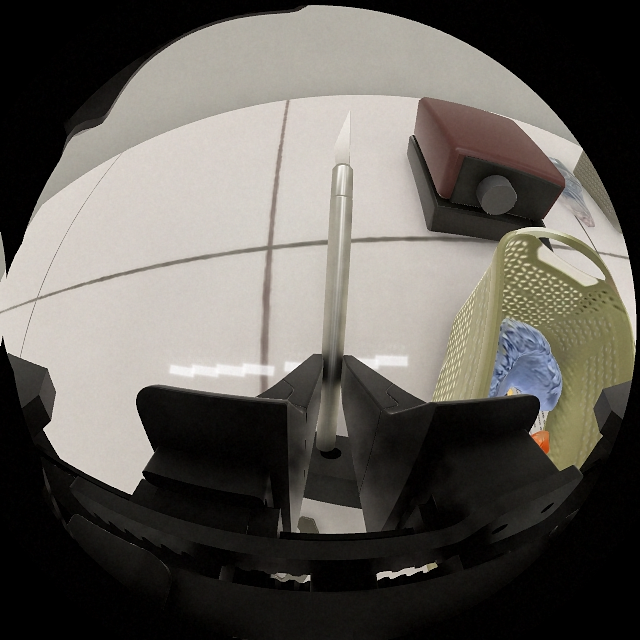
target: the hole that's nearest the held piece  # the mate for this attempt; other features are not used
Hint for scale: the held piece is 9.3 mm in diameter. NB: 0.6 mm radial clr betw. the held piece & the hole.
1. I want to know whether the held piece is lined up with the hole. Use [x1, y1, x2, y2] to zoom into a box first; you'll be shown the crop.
[270, 380, 370, 480]
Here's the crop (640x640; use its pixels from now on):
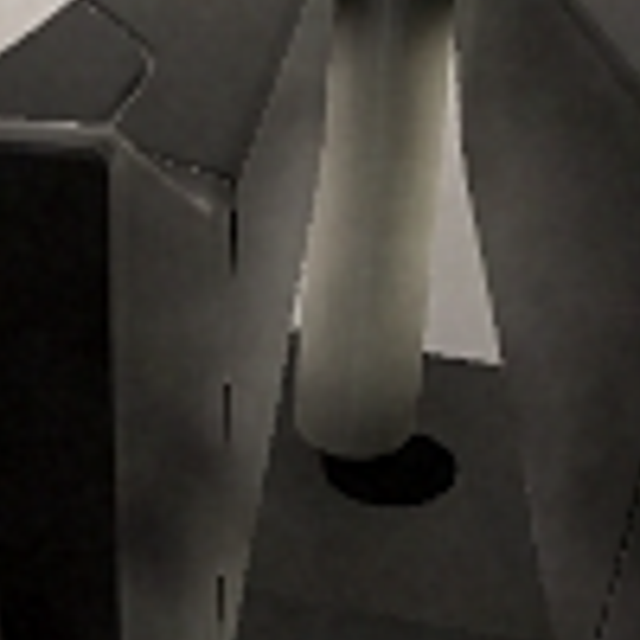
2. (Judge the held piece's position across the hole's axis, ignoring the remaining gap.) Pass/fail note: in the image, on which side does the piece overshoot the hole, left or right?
Left
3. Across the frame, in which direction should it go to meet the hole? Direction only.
right
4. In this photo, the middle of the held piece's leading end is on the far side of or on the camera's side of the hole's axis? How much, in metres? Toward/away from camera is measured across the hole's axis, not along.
Far side, 0.0026 m
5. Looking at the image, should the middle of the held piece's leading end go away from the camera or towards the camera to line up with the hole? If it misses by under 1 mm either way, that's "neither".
Towards
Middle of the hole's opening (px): (389, 466)
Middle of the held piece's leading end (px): (354, 429)
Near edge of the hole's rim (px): (386, 507)
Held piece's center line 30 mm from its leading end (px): (380, 92)
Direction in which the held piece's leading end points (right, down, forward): [-0.05, 0.98, 0.16]
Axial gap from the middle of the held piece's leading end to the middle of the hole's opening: 0.0014 m
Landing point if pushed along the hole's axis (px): (352, 443)
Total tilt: 1°
